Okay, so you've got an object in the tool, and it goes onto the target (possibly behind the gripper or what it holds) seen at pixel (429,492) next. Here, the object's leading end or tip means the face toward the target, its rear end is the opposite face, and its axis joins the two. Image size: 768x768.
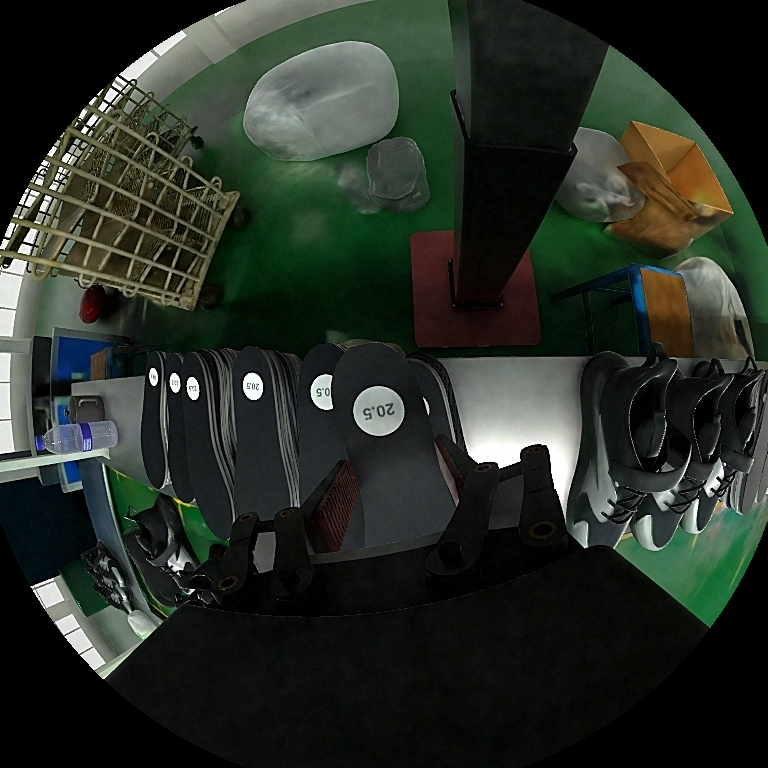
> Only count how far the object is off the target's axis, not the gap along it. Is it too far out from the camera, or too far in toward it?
Too far in toward the camera, 5 mm.
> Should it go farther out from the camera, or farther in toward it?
Farther out from the camera, 5 mm.
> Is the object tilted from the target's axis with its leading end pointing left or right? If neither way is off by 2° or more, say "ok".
left
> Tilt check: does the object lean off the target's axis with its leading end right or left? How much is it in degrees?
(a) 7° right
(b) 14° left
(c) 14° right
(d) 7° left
b
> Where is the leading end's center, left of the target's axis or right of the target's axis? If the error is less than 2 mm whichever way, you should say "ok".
left
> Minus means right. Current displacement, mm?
12 mm
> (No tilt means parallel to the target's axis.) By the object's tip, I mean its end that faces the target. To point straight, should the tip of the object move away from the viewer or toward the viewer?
away
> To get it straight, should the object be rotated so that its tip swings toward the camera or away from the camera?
Away from the camera
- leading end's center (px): (409, 507)
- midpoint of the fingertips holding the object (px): (395, 464)
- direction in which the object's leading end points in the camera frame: [0.01, -0.18, 0.98]
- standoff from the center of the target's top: 49 mm
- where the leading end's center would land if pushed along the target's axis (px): (416, 484)
